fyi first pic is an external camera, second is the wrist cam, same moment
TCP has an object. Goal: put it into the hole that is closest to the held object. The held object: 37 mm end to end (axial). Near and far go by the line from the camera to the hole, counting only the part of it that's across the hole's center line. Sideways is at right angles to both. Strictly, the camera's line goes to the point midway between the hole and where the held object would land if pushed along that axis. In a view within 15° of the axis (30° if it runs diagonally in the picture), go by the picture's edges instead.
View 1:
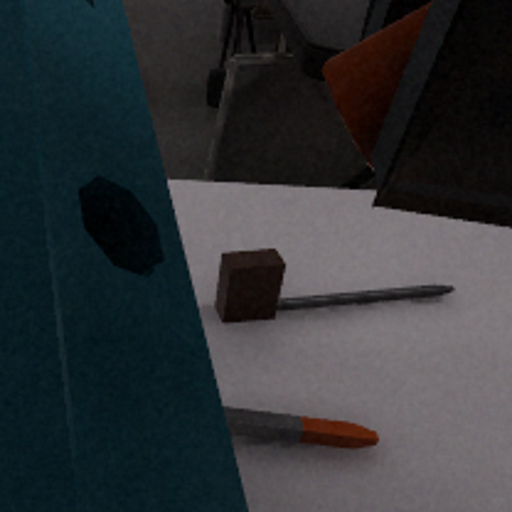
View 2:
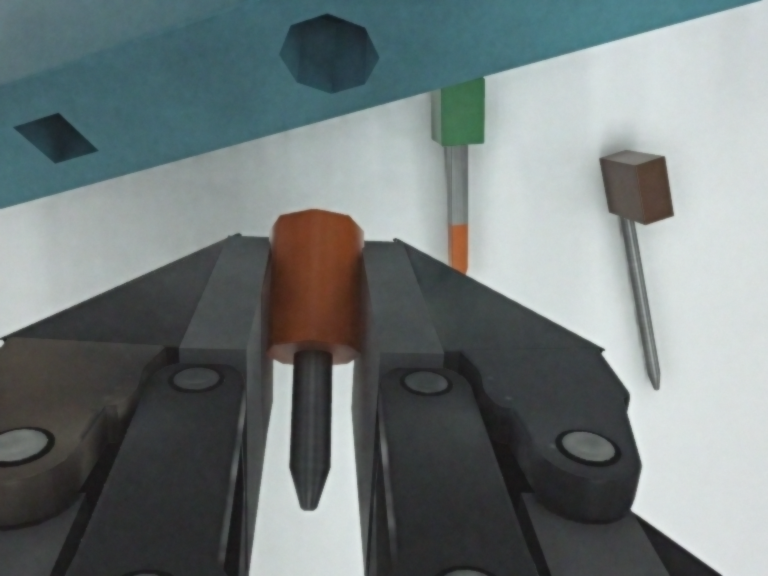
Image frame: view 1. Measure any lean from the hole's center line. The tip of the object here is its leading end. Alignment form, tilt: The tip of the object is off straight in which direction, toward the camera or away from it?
The tip is off straight by 6° toward the camera.

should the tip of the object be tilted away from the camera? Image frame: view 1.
yes

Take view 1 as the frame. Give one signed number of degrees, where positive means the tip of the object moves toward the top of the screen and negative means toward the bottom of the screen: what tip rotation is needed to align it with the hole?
-8

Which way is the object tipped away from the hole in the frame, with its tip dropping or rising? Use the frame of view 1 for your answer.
rising

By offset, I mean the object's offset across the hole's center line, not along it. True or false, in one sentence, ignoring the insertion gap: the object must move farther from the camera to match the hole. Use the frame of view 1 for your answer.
False, it must not move farther from the camera.

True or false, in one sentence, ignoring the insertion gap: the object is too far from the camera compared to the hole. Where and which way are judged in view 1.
True, it is too far from the camera.

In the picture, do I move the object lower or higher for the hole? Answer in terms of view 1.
Move it higher in the picture.

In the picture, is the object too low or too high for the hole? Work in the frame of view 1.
It's too low in the picture.
